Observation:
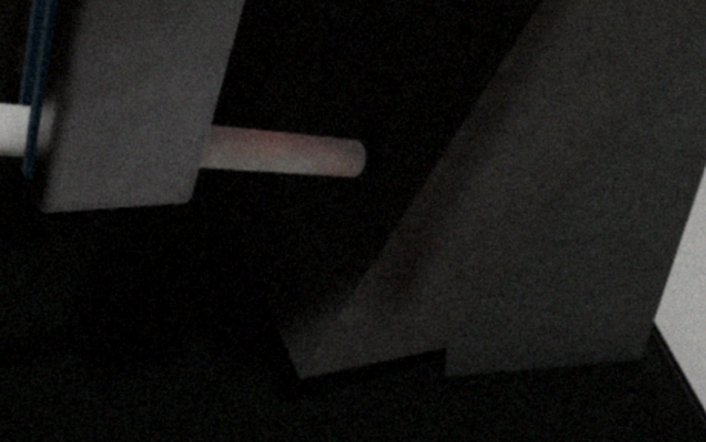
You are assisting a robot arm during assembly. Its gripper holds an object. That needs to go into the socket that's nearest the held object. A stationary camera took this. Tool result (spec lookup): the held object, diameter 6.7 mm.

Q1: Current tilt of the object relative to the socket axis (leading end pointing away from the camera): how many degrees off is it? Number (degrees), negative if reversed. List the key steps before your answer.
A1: If it were straight, the object would be seen about 56° from end-on
It's seen about 53° from end-on
Its tail end leans 56 - 53 = 3° towards the camera, so its leading end points away from the camera
Answer: 3

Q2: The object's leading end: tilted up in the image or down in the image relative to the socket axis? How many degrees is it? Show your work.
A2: Leading end at [356, 158]
50 mm back along its center line: [63, 134]
If it were straight, that would be at [55, 159]
The difference has a component of 24.6 px up in the image
At about 7.2 px/mm, that's 24.6 / 7.2 = 3.4 mm
Its tail end leans asin(3.4 / 50) = 4° that way, so its leading end points down in the image
Answer: down, 4°

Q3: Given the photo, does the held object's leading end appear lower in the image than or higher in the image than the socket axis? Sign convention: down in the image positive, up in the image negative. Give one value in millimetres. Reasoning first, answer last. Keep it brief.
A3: Leading end at [356, 158], socket at [371, 149]
Gap along the axis ≈ 2.3 mm
Pushed straight in, it lands at [366, 158]
Its miss has a component of 8.7 px down in the image
Scale that way ≈ 5.42 px/mm
Offset = 8.7 / 5.42 = 1.6 mm
Answer: 1.6

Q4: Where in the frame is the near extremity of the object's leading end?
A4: [367, 158]

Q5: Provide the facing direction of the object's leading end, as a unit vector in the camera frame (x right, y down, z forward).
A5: [0.69, 0.09, 0.72]

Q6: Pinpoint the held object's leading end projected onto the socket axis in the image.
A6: [361, 149]
